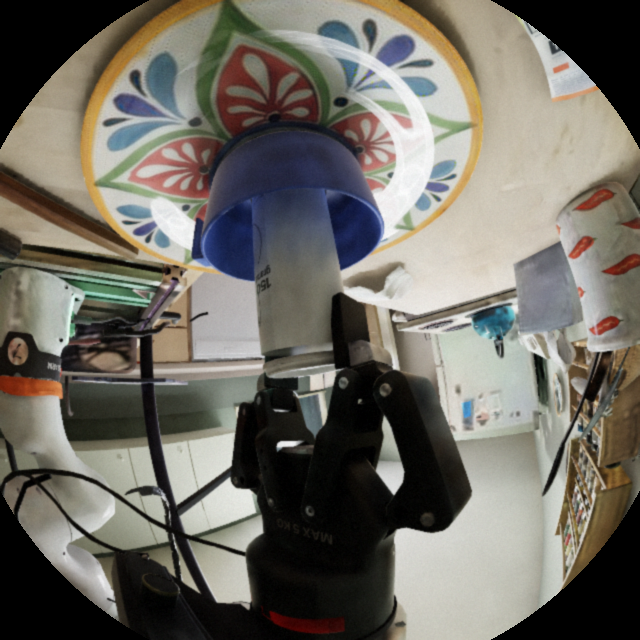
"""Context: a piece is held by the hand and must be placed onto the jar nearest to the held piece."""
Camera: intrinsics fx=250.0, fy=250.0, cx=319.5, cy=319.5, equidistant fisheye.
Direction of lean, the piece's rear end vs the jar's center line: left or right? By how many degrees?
1° right
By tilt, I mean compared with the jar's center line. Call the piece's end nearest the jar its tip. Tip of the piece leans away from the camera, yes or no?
Yes
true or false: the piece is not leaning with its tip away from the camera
false
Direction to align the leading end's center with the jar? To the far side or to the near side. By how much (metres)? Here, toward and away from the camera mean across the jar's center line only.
Unclear from this view: probably between 0.0140 m to the near side and 0.0100 m to the far side. A closer look or another angle would help.
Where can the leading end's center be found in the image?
(309, 360)
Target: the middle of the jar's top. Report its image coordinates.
(307, 350)
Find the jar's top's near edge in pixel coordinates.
(306, 344)
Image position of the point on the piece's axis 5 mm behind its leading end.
(311, 369)
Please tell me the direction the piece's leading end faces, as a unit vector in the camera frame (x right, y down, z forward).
[-0.15, -0.95, 0.29]
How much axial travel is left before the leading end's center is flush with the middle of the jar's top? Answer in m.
0.0056 m
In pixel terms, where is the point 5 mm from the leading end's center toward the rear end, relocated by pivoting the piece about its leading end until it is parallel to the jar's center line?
(311, 369)
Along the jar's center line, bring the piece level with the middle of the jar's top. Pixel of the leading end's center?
(308, 350)
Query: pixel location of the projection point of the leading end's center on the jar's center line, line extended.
(308, 360)
